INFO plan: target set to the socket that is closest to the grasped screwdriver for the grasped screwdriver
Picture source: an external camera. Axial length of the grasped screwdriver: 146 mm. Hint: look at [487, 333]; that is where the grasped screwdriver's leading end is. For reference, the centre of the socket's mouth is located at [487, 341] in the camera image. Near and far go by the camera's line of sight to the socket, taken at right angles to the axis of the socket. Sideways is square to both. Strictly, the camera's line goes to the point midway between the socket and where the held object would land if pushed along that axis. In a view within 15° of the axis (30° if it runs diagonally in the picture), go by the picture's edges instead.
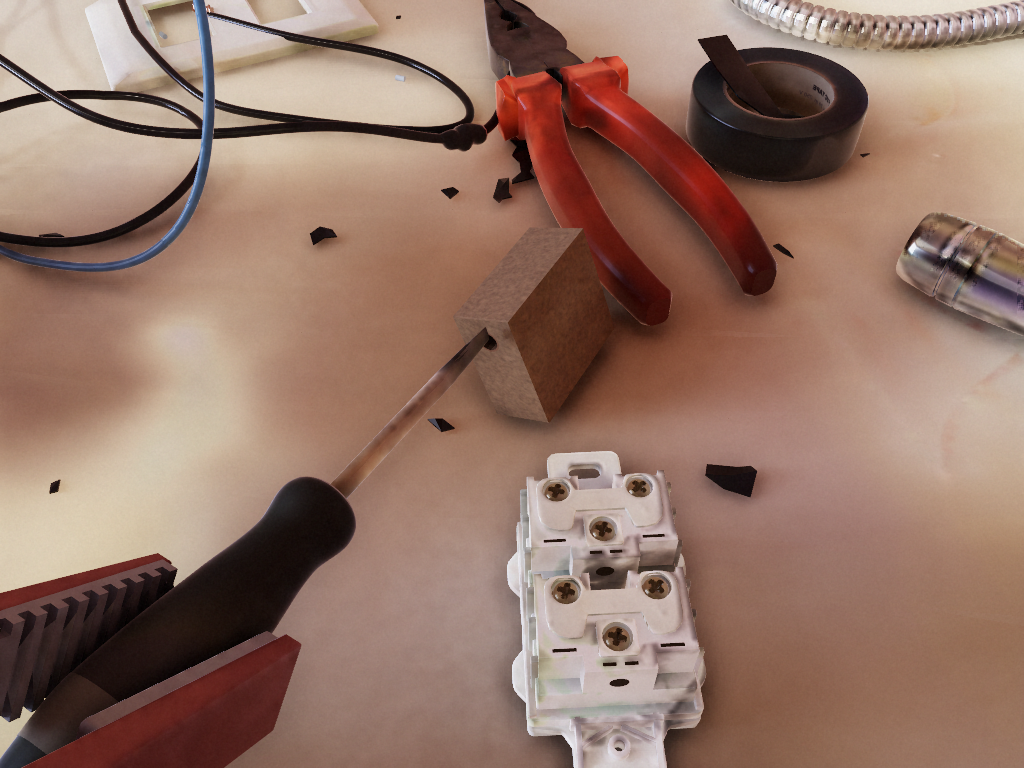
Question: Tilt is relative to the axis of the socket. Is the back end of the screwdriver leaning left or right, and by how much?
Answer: Left, 3°
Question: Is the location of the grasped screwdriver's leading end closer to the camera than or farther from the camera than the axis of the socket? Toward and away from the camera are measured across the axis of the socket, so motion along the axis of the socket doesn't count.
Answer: closer
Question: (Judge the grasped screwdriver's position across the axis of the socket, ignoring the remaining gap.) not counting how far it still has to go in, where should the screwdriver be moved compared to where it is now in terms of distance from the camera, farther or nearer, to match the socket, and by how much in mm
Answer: farther, 6.7 mm
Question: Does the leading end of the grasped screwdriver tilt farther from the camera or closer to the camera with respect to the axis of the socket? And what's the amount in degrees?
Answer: 4° farther
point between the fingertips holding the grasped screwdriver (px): [209, 641]
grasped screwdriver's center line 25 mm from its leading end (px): [432, 391]
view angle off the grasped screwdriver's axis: 50°
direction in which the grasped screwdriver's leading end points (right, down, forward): [0.51, -0.60, 0.62]
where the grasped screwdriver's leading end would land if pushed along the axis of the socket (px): [492, 326]
